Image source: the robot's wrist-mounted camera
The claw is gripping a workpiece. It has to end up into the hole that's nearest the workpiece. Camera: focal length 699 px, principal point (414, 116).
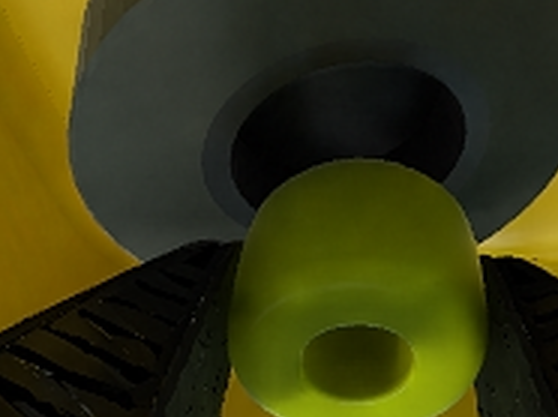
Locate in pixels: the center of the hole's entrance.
(352, 154)

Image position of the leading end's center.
(362, 237)

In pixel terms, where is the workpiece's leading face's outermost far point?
(376, 310)

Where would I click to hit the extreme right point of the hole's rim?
(466, 125)

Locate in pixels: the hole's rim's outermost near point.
(331, 65)

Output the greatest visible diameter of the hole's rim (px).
241

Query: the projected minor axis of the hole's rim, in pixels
162

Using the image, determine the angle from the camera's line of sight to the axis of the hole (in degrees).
48

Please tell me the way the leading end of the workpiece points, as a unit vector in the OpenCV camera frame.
[-0.04, -0.54, 0.84]

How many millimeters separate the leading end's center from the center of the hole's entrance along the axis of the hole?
8.2 mm

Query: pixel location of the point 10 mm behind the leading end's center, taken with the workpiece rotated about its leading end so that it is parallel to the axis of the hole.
(378, 307)

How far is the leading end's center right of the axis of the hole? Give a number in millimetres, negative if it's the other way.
-1.4

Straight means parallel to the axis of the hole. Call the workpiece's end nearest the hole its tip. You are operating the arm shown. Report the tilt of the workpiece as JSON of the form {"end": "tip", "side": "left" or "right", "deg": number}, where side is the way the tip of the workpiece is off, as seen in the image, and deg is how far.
{"end": "tip", "side": "right", "deg": 10}

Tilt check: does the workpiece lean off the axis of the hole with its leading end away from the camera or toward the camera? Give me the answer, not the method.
away

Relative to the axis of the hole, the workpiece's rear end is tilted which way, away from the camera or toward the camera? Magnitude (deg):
13 degrees toward

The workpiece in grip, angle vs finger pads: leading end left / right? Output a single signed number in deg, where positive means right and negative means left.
0

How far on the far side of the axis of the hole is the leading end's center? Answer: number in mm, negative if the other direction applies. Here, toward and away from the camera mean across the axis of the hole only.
6.5
